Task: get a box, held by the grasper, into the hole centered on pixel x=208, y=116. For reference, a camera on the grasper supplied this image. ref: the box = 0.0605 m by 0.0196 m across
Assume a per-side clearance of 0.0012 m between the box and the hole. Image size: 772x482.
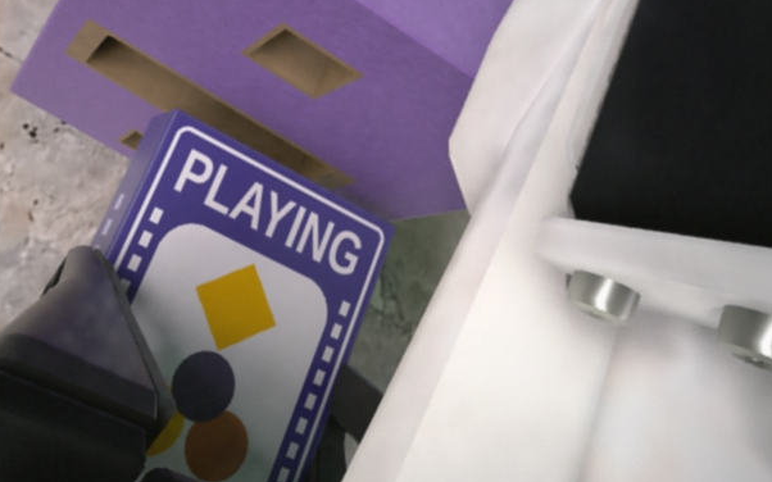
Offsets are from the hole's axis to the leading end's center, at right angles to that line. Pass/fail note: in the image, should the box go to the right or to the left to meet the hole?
To the left

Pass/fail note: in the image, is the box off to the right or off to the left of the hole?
Off to the right

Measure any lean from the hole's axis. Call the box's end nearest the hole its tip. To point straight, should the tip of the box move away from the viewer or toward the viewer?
away

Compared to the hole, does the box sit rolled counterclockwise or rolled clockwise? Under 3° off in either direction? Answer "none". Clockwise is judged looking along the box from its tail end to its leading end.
none

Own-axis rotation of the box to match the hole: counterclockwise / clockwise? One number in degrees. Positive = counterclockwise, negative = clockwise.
+1
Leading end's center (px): [274, 170]
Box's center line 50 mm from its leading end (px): [186, 379]
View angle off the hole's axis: 68°
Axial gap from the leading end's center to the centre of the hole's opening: 6 mm
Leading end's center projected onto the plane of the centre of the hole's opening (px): [283, 148]
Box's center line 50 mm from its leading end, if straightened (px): [186, 379]
